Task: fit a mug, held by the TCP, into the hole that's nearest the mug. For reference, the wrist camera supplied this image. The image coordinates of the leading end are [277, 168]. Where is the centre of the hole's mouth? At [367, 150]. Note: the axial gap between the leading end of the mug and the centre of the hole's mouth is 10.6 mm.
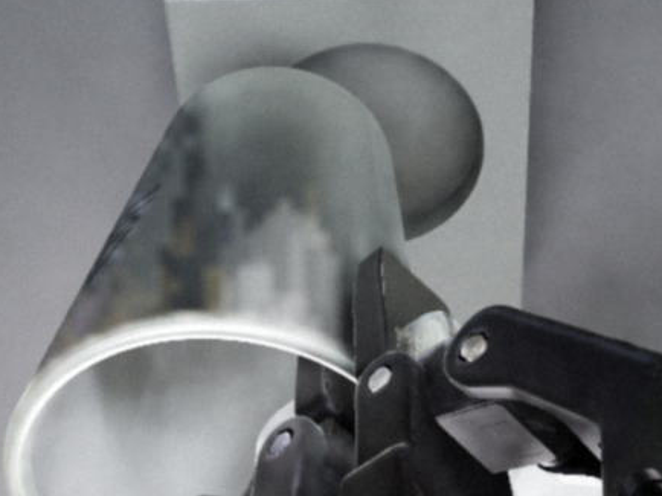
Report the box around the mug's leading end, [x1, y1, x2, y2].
[164, 64, 390, 260]
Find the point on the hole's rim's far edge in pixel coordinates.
[351, 245]
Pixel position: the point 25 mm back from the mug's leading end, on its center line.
[269, 213]
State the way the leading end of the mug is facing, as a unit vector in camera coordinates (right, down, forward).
[0.04, -0.50, 0.86]
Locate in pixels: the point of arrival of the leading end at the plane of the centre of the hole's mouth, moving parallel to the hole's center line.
[281, 150]
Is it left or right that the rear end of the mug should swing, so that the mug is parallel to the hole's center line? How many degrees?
1 deg left
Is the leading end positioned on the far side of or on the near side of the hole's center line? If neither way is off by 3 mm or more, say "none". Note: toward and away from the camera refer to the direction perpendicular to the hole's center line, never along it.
Far side
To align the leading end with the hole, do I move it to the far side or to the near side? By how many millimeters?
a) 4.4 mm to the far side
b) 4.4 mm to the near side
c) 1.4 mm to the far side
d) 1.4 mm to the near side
b
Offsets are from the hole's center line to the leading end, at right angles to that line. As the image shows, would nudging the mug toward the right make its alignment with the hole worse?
No
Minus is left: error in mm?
-26.1 mm
